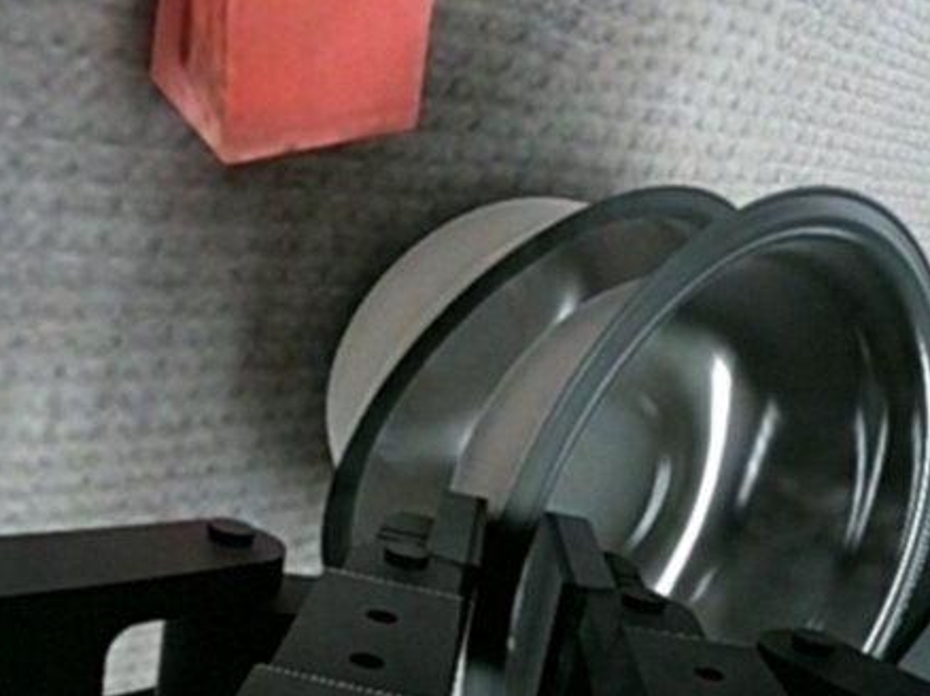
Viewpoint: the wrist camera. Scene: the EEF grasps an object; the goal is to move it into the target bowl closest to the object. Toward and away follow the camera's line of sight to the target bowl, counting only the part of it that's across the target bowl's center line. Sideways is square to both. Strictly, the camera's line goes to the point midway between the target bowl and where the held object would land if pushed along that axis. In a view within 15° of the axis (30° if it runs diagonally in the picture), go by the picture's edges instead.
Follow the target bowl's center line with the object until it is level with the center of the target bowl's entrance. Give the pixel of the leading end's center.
[514, 407]
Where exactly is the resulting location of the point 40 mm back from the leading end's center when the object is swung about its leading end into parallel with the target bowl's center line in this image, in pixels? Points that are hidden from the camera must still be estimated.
[735, 614]
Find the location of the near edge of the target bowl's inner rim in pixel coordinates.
[458, 328]
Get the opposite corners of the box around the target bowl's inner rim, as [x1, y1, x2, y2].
[353, 218, 741, 617]
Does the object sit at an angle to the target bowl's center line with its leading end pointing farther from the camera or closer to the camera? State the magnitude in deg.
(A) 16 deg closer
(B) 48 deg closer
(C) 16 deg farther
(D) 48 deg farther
C
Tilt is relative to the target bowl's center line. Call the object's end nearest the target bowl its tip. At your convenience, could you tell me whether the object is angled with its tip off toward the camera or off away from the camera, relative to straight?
Away
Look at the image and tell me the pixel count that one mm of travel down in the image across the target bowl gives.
4.2
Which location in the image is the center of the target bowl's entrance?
[566, 435]
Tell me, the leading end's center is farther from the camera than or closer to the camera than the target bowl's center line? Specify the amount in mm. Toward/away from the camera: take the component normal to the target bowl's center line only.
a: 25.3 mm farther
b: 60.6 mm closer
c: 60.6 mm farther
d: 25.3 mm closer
d
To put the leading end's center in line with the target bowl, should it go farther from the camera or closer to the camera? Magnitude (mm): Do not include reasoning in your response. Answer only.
farther, 25.3 mm
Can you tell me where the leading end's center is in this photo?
[594, 484]
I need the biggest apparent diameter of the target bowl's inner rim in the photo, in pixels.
498 px
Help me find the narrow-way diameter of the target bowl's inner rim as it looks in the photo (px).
249 px
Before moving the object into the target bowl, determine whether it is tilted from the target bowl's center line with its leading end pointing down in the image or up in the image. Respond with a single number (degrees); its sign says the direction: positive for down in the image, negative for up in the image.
+14
